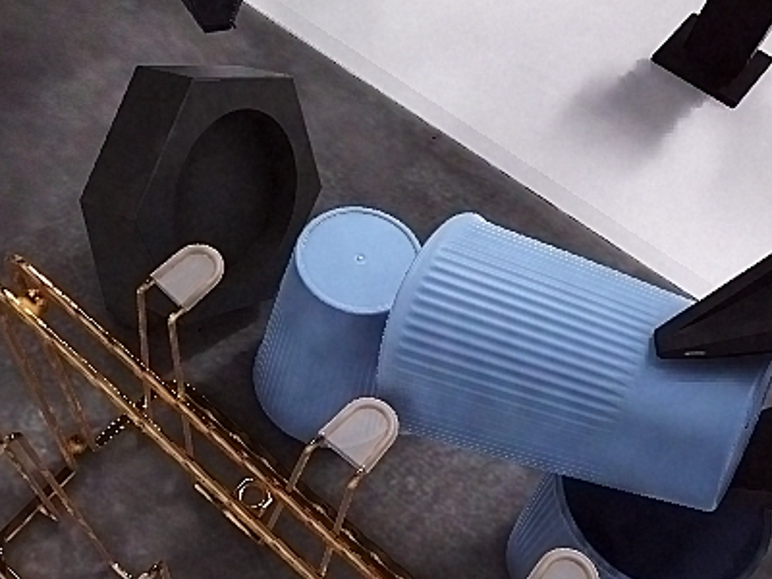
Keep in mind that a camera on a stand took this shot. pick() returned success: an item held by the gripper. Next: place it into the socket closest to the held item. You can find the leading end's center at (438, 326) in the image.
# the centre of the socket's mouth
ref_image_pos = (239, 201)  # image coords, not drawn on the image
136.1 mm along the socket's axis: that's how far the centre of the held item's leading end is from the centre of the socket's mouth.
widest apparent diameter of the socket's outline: 182 px
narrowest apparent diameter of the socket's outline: 119 px
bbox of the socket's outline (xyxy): [172, 108, 296, 287]
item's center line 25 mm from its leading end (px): (500, 346)
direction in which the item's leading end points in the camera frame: [-0.79, -0.33, 0.51]
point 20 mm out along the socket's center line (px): (269, 211)
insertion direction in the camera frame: [-0.76, -0.37, 0.54]
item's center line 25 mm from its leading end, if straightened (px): (498, 348)
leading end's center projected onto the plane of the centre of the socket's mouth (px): (186, 234)
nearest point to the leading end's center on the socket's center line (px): (487, 281)
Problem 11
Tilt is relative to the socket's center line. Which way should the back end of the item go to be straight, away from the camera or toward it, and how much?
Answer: Toward the camera, 2.3 degrees.
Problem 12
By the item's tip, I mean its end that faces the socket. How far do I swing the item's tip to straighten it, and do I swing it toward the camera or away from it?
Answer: 2.3°, away from the camera
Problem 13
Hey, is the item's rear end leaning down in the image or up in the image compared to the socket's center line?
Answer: up
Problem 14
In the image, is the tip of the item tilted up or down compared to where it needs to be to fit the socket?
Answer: down
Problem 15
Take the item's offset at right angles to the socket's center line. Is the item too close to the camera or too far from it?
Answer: Too close
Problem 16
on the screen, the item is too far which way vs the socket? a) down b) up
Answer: a
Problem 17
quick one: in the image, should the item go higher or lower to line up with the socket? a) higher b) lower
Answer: a
